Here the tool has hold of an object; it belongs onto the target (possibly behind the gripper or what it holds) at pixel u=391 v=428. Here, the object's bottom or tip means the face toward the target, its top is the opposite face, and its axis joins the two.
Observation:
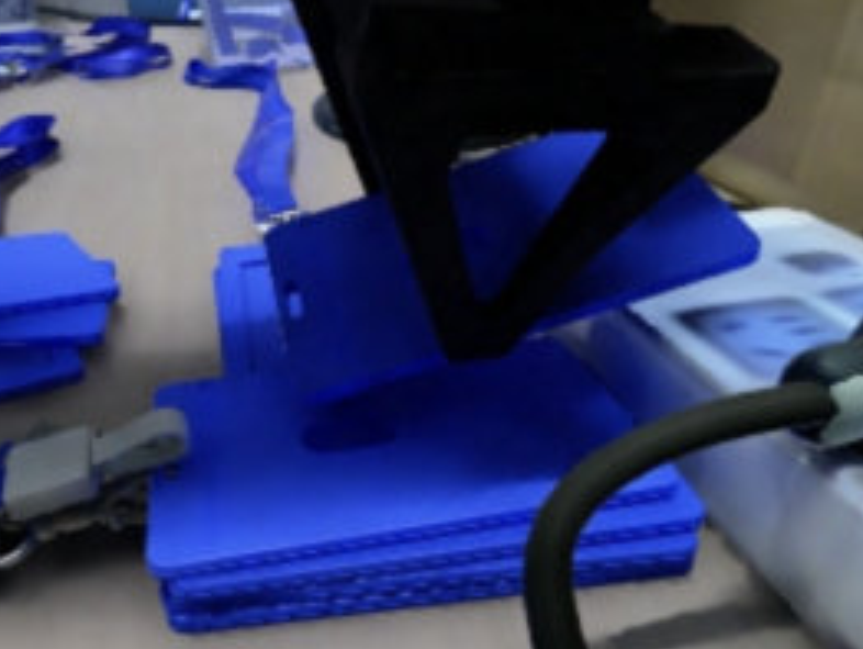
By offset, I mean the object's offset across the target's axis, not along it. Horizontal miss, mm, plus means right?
22 mm
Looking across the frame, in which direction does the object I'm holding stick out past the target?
To the right.
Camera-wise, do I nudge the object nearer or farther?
nearer
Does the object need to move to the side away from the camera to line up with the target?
No
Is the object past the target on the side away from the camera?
Yes
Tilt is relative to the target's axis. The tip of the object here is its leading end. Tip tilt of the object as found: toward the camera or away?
As found, the tip is tilted 17° away from the camera.
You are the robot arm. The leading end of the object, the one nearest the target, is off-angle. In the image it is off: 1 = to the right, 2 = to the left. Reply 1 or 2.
1
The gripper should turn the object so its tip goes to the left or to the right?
So the tip goes to the left.
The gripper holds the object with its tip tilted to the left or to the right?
The tip is tilted to the right.
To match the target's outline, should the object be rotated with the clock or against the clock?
against
